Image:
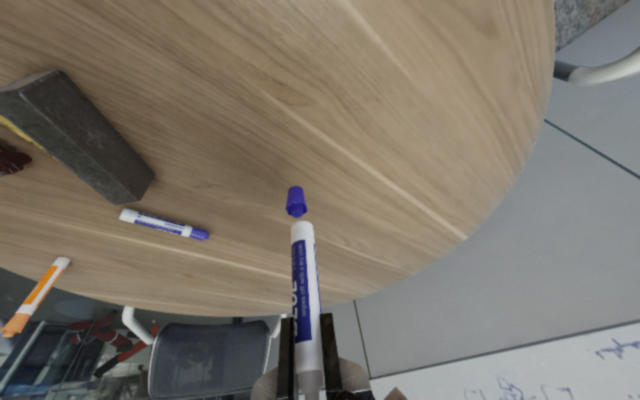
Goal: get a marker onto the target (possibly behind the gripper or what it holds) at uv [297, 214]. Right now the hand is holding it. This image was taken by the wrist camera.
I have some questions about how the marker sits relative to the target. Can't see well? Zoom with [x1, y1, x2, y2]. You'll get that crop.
[250, 180, 350, 280]
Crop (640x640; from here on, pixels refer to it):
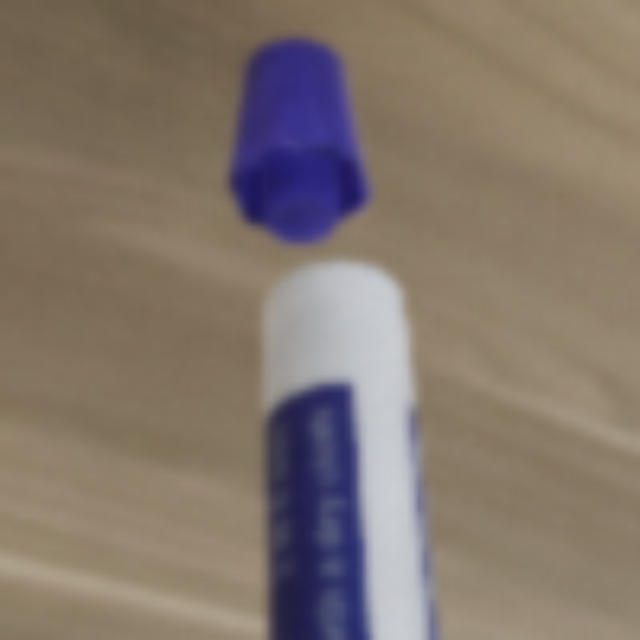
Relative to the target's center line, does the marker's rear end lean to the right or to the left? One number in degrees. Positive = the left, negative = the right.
1
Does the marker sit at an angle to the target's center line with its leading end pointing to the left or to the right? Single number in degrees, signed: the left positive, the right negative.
-1
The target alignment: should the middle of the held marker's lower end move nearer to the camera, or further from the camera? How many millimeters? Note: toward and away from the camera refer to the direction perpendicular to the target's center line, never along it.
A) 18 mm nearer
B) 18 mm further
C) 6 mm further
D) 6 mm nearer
C
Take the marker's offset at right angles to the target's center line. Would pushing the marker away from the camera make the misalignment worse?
No
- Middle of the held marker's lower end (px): (333, 304)
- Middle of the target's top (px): (301, 222)
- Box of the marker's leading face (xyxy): [264, 260, 401, 345]
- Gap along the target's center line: 19 mm
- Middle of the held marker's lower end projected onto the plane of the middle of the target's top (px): (326, 191)
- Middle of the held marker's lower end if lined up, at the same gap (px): (307, 335)
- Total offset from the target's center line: 7 mm
